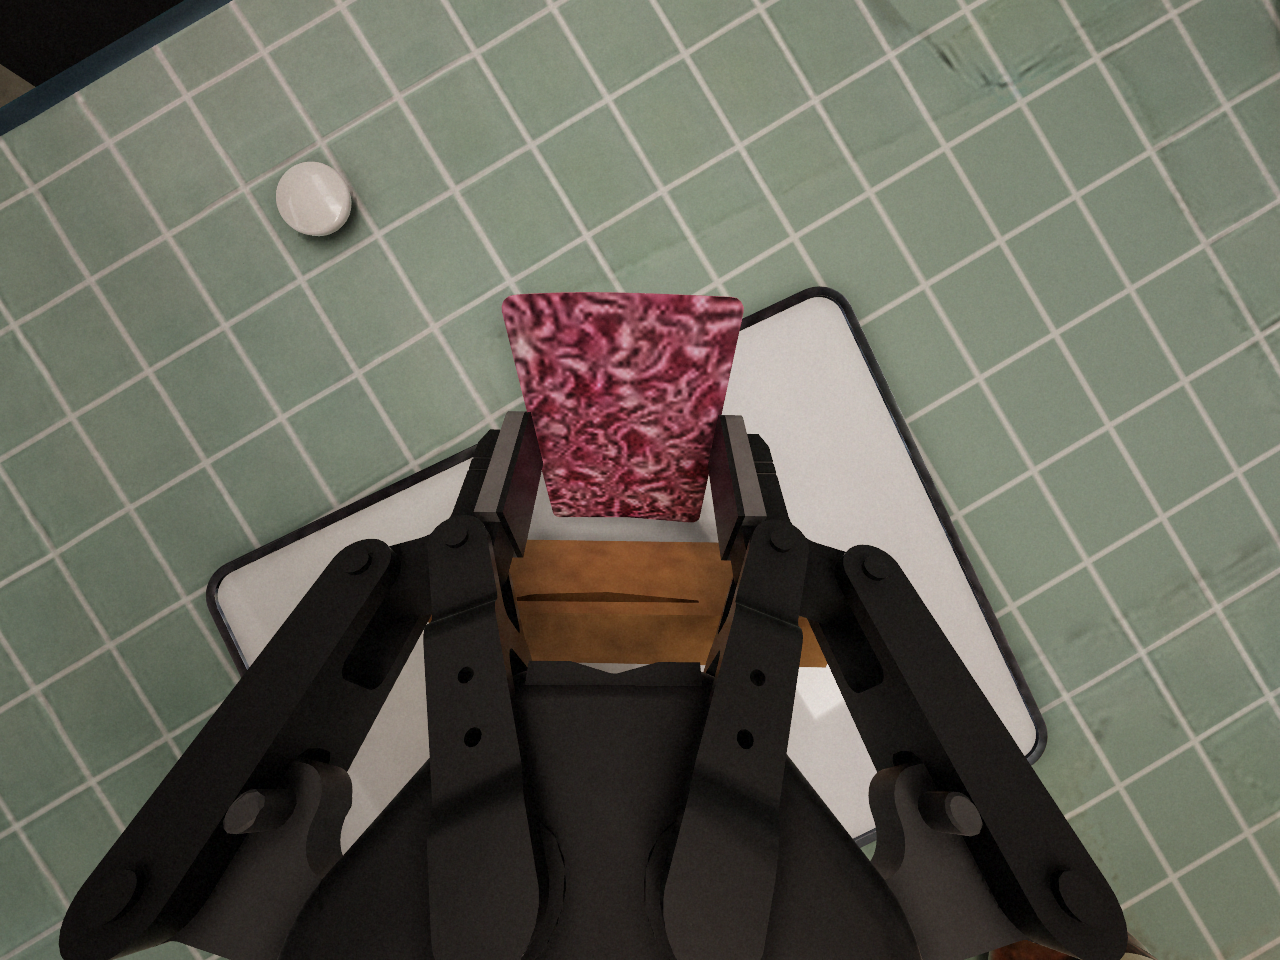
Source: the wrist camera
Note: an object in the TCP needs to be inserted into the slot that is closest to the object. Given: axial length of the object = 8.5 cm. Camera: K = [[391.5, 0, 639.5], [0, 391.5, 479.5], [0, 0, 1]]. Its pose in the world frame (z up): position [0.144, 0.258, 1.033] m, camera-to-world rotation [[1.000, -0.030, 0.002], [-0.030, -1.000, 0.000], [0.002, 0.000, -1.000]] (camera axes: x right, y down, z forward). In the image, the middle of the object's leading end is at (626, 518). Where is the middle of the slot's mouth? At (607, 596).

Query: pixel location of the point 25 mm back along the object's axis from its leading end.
(625, 474)

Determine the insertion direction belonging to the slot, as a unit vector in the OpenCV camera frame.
[0.00, 0.87, 0.49]

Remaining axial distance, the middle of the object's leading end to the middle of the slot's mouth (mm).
5.9 mm

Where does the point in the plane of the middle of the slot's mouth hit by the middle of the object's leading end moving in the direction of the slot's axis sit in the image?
(626, 531)

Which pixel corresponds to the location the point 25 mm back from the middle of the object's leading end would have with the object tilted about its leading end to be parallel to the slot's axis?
(625, 461)

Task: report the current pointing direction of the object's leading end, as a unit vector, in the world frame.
[-0.04, -0.67, -0.74]

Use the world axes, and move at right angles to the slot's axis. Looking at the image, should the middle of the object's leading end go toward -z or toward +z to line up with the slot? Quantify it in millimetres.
+z, 30.1 mm

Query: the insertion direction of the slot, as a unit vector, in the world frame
[-0.03, -0.87, -0.49]

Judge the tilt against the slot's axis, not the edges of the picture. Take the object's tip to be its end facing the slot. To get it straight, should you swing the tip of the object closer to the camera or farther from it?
closer

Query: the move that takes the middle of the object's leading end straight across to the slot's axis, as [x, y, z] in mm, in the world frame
[-5.8, -16.9, 30.1]

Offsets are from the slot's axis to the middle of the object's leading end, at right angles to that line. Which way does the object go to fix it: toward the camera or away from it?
Toward the camera, 34.2 mm.

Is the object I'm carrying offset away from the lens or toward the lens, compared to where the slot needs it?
It's offset away from the lens.

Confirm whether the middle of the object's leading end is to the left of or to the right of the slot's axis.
right

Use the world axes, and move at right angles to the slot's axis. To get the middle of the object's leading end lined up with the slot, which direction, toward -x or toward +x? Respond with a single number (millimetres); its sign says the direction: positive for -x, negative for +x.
5.8
